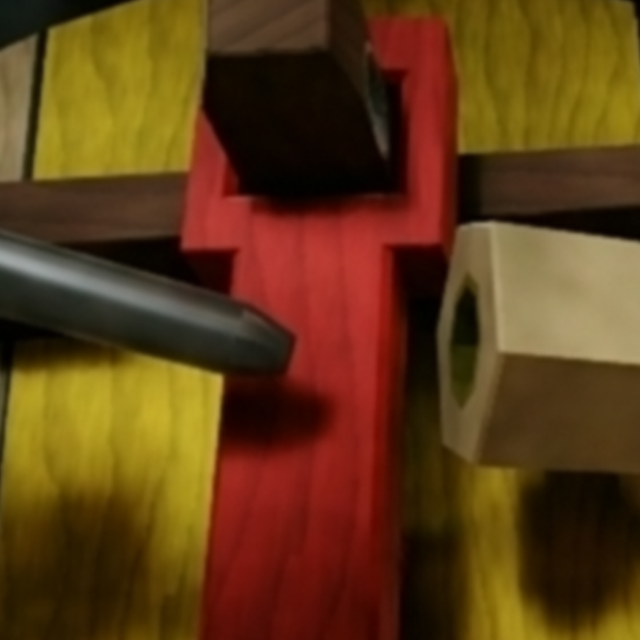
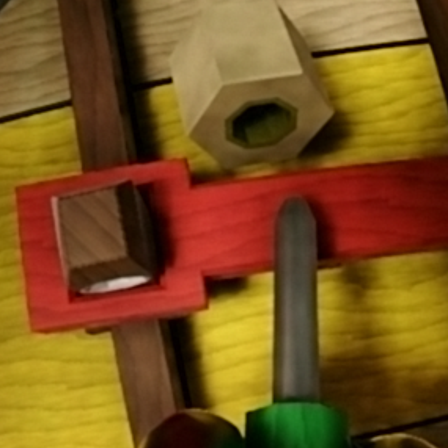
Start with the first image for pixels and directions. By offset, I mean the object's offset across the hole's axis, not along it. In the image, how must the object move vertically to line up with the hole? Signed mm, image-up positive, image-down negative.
+2.8 mm

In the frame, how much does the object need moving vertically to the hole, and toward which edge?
2.8 mm, toward the top edge

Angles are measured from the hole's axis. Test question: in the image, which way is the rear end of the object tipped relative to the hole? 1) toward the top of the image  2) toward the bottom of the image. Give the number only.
1

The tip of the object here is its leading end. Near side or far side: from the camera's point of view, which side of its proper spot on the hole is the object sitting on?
Far side

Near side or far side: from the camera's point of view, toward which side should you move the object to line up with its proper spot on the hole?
Near side

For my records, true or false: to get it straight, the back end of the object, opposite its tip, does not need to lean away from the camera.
True
